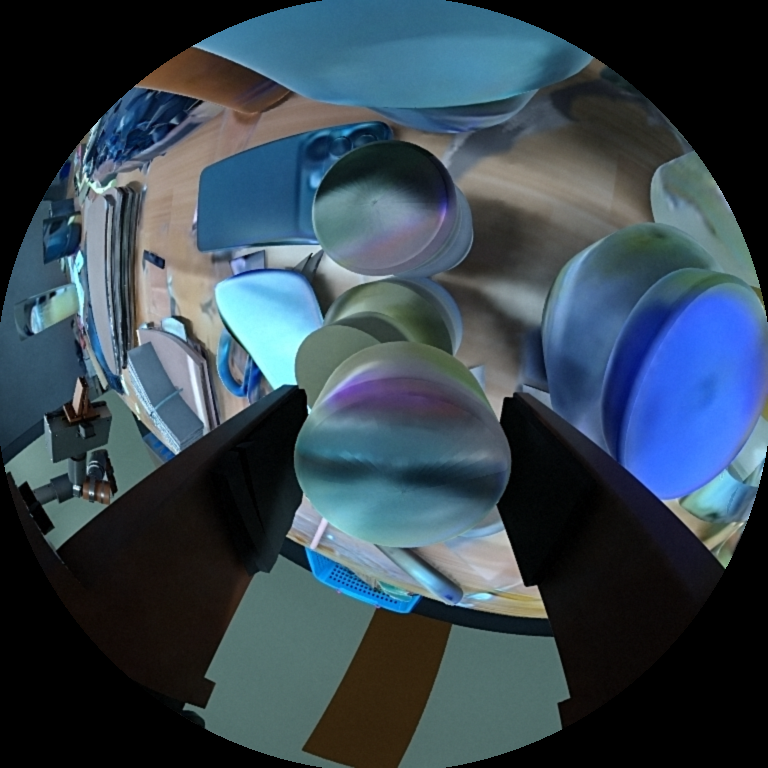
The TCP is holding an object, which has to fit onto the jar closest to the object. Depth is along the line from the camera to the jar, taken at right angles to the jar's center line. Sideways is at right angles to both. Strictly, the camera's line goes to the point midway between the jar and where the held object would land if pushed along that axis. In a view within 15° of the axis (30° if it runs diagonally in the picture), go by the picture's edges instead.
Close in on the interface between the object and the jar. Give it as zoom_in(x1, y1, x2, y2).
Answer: zoom_in(240, 220, 600, 580)
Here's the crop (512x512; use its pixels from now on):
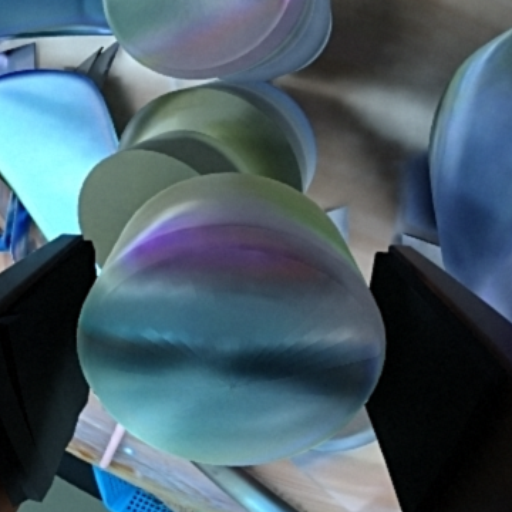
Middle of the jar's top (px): [150, 235]
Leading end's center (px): [232, 298]
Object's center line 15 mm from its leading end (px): [230, 351]
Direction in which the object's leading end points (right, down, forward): [0.08, -0.41, 0.91]
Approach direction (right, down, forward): [0.34, -0.42, 0.84]
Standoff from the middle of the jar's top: 7.3 mm
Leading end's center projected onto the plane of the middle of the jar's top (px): [242, 278]
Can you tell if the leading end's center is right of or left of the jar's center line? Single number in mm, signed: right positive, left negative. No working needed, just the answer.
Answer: +20.6
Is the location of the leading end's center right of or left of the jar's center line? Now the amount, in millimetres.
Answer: Right, 20.6 mm
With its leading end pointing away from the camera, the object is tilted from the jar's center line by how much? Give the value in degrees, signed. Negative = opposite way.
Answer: +10
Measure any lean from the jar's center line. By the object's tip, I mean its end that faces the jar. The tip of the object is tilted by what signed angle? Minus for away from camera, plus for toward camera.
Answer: -10°
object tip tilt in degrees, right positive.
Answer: -12
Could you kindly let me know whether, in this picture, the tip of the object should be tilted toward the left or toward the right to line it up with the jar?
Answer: The tip should be tilted toward the right.
